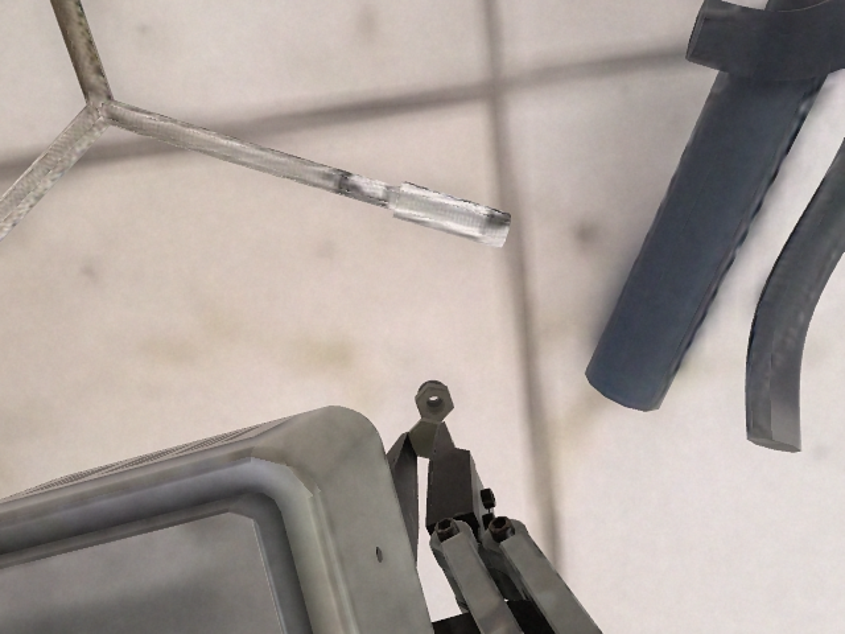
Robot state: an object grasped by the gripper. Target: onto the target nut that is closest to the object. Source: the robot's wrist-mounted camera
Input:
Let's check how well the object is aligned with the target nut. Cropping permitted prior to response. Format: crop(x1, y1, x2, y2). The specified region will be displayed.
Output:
crop(370, 360, 510, 500)
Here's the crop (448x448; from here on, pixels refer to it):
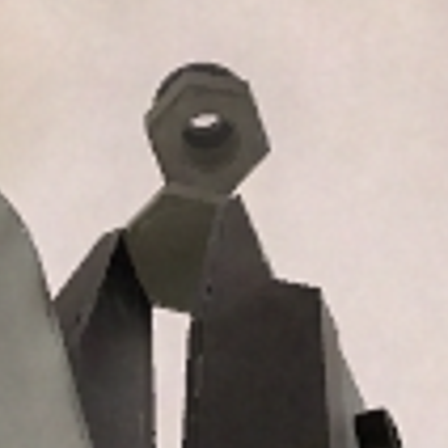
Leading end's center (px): [190, 241]
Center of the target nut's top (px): [208, 142]
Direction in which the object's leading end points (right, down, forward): [0.10, -0.18, 0.98]
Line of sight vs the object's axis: 23°
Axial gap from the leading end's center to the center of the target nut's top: 29.9 mm
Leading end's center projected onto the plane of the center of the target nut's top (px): [180, 140]
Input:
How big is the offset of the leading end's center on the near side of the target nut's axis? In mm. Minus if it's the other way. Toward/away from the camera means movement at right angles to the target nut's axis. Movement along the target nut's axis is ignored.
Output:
0.7
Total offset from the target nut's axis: 3.6 mm
